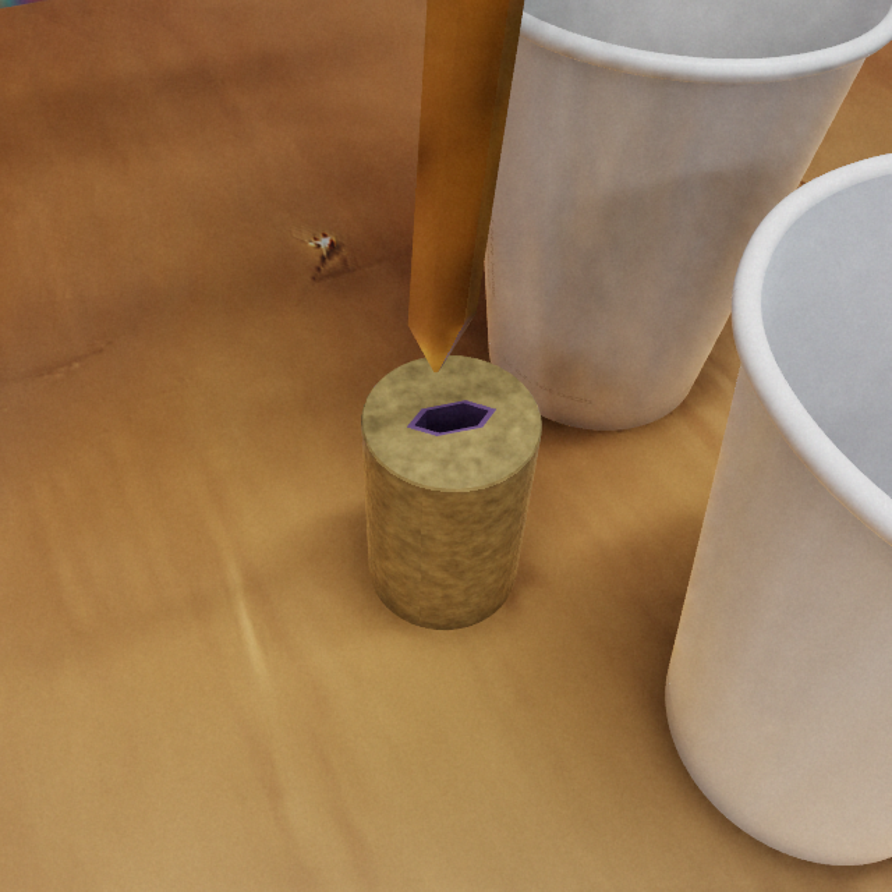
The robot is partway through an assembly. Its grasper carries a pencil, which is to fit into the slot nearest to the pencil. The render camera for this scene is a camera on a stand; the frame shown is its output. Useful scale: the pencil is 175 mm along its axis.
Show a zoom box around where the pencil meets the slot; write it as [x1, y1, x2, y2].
[260, 160, 660, 560]
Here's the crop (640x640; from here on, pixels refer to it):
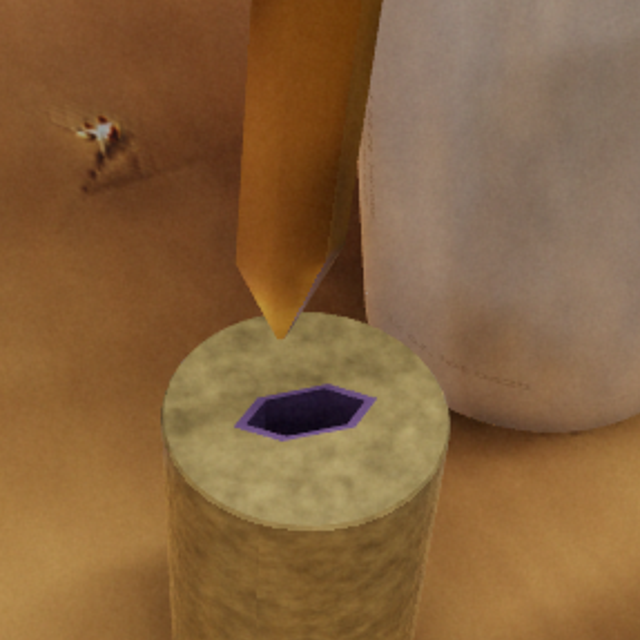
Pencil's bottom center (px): [281, 338]
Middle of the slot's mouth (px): [305, 412]
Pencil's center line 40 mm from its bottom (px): [308, 82]
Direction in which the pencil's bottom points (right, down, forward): [-0.07, 0.53, 0.84]
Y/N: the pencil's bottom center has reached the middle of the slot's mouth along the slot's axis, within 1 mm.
No
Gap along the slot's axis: 0.010 m
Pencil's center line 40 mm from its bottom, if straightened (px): [292, 45]
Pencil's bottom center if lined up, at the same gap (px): [309, 354]
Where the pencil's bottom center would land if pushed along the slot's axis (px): [279, 396]
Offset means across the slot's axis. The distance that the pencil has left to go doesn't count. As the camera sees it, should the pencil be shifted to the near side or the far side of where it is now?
the near side
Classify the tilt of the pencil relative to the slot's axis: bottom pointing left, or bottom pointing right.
Left
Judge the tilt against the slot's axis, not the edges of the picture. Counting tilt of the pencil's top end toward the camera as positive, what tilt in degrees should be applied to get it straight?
-8°
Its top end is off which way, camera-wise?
Toward the camera.
